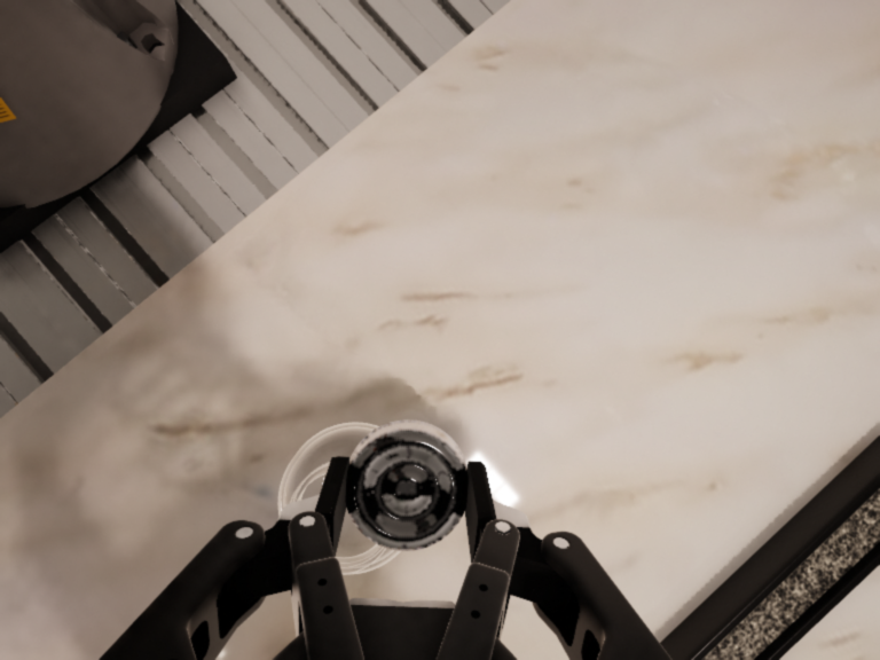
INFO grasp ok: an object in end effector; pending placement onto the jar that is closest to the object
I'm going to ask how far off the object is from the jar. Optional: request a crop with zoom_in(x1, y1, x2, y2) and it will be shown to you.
zoom_in(190, 220, 630, 660)
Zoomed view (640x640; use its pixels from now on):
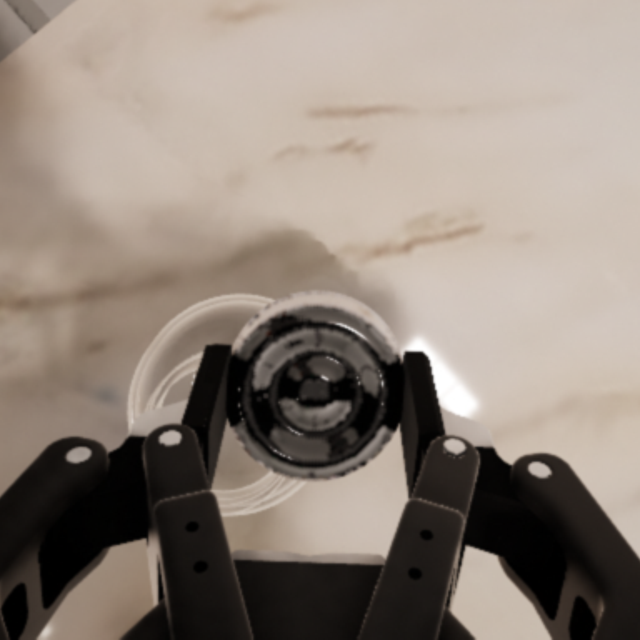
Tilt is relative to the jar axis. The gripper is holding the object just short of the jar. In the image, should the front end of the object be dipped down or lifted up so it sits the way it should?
down
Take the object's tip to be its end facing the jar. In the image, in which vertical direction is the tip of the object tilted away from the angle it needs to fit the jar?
Up
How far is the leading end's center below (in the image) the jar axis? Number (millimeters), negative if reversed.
-19.2
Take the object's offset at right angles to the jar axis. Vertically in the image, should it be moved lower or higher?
Lower
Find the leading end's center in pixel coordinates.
(315,377)
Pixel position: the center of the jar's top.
(218,437)
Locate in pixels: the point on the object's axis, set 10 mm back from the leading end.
(315,389)
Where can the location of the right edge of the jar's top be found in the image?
(297,435)
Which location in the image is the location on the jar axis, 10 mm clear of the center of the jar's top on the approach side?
(213,447)
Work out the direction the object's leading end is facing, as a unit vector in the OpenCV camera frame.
[-0.06, -0.05, 1.00]
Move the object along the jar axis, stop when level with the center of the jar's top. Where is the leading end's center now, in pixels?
(316,371)
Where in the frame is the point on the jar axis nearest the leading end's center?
(214,445)
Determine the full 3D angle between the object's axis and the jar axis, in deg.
9
